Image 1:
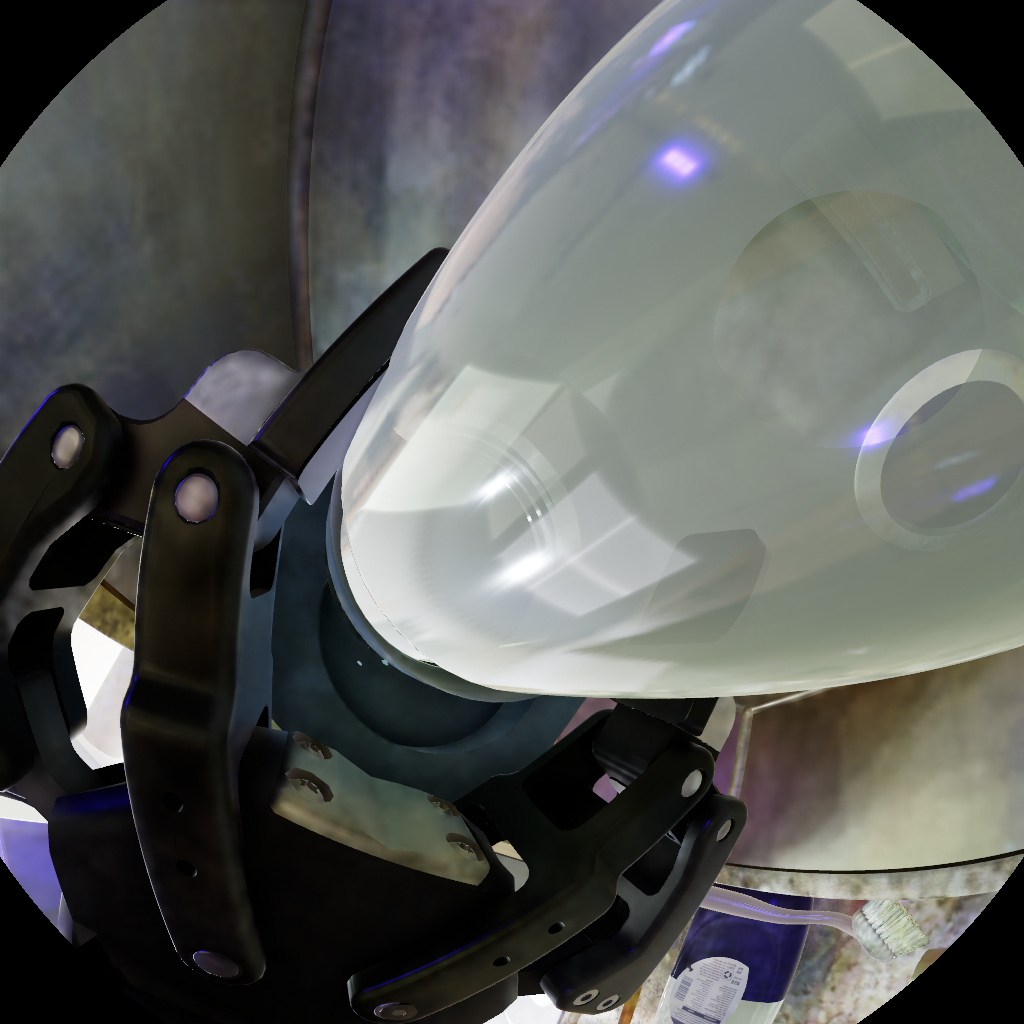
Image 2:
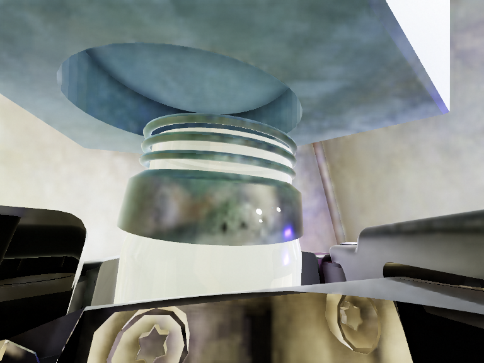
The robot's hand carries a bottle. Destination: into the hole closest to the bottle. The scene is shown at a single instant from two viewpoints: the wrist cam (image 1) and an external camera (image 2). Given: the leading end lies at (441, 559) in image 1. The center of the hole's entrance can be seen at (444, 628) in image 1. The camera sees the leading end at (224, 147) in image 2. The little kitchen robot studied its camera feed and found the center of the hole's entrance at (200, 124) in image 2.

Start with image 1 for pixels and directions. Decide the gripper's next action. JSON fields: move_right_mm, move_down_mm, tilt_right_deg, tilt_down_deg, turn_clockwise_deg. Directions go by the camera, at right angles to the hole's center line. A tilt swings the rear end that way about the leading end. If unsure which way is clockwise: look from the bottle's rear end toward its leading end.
{"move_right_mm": 3.5, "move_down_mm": 17.6, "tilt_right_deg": -3, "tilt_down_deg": -5, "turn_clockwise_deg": 0}
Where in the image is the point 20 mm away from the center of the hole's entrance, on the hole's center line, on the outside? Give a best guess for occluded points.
(477, 614)
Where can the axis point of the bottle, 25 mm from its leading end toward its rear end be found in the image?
(487, 535)
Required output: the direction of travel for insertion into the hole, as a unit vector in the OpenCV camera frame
[-0.50, 0.40, 0.77]
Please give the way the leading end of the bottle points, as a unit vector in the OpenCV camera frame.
[-0.53, 0.30, 0.79]
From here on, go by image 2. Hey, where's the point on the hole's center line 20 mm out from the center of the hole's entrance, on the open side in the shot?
(199, 182)
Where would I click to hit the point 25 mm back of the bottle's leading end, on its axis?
(219, 203)
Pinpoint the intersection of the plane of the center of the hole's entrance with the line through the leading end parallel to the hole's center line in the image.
(224, 138)
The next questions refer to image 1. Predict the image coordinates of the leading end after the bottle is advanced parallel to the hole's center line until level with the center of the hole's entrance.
(436, 563)
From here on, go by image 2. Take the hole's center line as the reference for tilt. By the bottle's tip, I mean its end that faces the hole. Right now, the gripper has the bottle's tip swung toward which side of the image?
Right
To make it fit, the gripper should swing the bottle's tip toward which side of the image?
Left
